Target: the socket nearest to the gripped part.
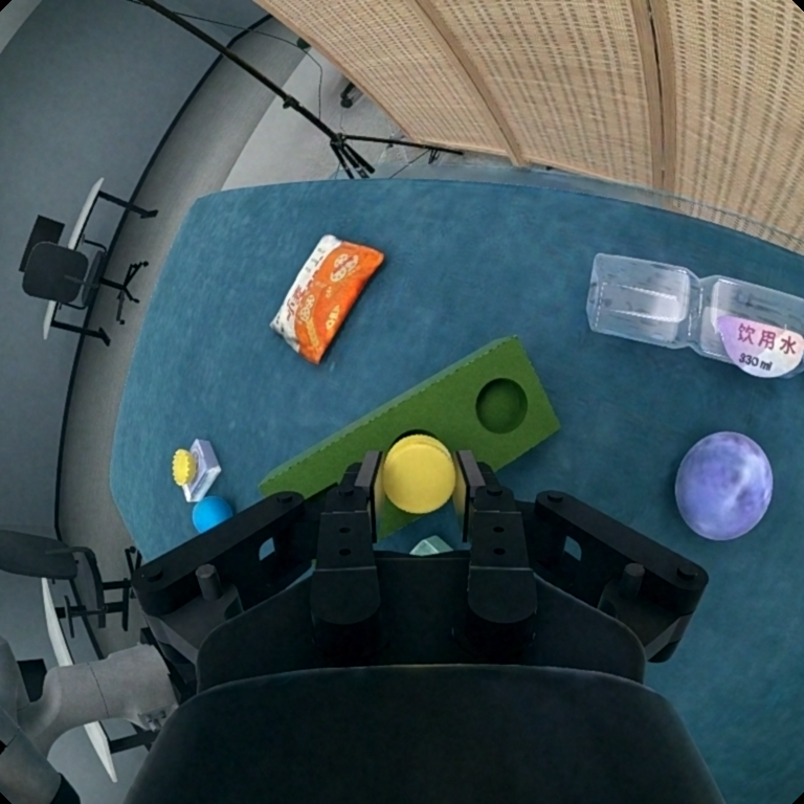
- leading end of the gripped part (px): (418, 467)
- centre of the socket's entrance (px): (417, 457)
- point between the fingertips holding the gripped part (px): (419, 479)
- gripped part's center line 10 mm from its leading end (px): (419, 473)
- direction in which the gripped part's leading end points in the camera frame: [0.04, -0.07, 1.00]
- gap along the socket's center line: 34.1 mm
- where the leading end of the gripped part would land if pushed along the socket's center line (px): (409, 452)
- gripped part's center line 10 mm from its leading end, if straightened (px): (422, 473)

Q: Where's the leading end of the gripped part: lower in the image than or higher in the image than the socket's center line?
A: higher

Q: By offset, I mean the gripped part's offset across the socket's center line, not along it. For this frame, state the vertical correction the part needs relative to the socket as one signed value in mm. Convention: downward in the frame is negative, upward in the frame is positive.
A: -3.3 mm

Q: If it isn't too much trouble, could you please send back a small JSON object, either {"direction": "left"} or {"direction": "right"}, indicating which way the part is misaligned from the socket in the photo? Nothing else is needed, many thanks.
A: {"direction": "left"}

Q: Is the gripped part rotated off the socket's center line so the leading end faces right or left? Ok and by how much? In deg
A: 8° right

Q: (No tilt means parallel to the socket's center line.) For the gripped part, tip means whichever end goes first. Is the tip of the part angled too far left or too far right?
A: Too far right
